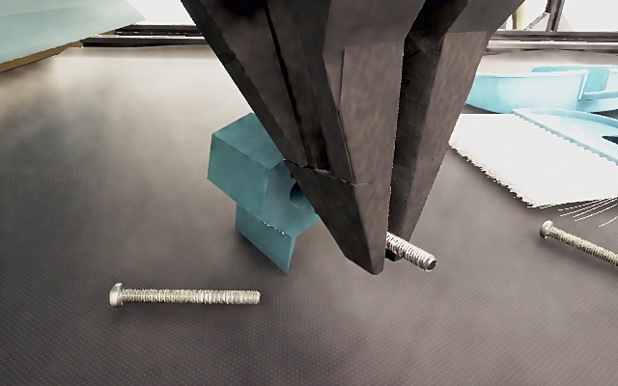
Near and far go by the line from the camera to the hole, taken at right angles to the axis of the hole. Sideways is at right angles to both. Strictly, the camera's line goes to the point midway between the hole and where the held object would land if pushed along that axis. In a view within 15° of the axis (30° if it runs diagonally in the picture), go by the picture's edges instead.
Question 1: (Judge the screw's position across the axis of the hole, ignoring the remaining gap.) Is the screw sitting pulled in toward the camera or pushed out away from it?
Pushed out away from the camera, 2.1 mm.

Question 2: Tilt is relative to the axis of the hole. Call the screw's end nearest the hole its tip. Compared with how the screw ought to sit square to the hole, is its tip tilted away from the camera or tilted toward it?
Away from the camera

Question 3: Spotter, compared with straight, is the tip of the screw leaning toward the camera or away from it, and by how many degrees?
Away from the camera, 3°

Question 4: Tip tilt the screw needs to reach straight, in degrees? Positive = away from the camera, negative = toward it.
-3°

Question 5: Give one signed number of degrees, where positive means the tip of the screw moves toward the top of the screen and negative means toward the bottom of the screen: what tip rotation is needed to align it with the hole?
2

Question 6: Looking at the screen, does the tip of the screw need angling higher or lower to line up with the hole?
Higher
